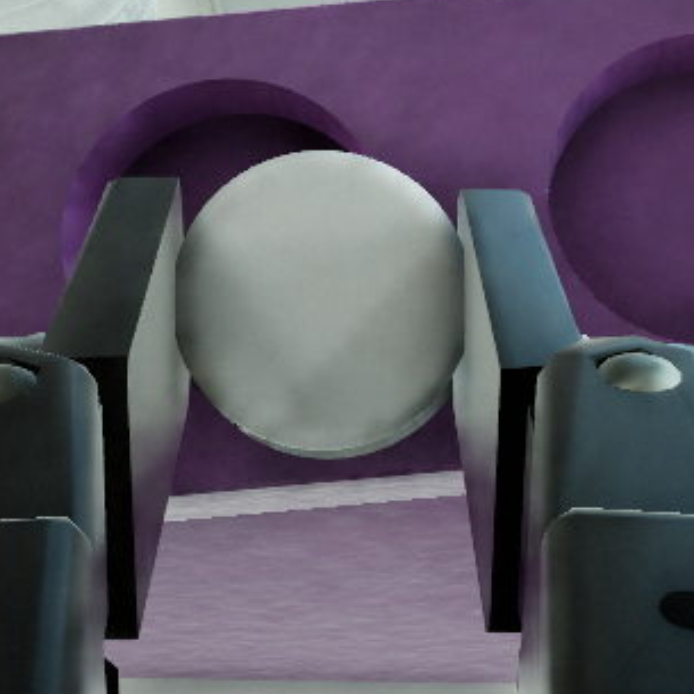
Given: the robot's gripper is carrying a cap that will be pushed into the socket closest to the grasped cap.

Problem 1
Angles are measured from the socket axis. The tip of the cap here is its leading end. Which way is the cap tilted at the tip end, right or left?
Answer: Left
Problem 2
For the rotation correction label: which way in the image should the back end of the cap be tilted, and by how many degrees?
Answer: Left, 5°
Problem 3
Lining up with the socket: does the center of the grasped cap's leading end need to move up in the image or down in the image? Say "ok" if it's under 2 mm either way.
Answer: up
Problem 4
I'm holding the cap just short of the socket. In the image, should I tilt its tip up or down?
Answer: Down
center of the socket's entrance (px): (222, 231)
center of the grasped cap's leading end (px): (329, 313)
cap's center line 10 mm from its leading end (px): (325, 304)
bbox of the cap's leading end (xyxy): [182, 169, 475, 458]
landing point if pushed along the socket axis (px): (341, 333)
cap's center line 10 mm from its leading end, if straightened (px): (314, 285)
